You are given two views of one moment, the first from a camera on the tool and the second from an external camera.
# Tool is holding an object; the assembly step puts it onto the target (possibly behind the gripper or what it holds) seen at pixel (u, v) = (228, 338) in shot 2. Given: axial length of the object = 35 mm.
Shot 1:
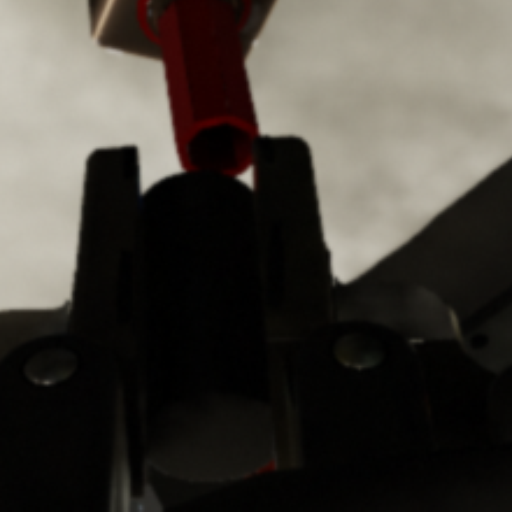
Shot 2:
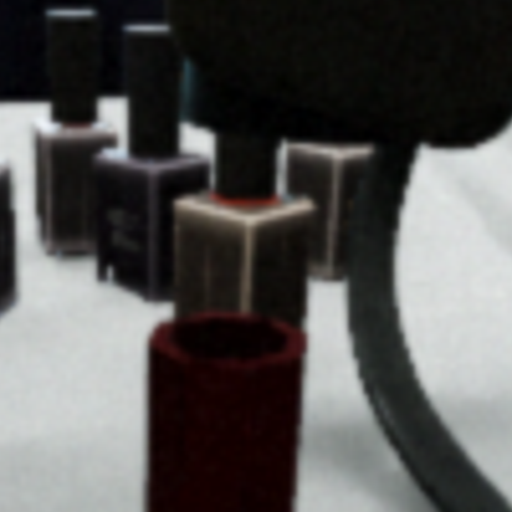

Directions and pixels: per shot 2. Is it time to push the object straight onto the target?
No. Swing the object's rear end 2° left and 3° to the near side, pivoting on its leading end. Shift the object 4.2 mm left and 3.9 mm to the near side. Then slide it straight on.
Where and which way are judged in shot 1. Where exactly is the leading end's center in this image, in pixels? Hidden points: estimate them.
(197, 215)
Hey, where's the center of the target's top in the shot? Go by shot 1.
(219, 148)
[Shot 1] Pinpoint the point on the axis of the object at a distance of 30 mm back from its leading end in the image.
(211, 404)
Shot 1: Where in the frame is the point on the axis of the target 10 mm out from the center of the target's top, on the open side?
(229, 199)
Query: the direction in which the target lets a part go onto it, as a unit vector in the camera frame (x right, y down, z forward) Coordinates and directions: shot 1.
[-0.13, -0.66, 0.74]
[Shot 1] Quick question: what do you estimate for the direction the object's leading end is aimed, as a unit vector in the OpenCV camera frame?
[-0.07, -0.64, 0.76]
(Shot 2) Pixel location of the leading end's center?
(294, 129)
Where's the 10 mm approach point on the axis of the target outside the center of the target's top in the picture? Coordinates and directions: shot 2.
(233, 209)
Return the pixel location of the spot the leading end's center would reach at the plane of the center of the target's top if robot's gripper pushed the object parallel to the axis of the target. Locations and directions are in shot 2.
(282, 323)
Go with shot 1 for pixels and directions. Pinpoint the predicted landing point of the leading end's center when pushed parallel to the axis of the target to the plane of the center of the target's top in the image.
(185, 136)
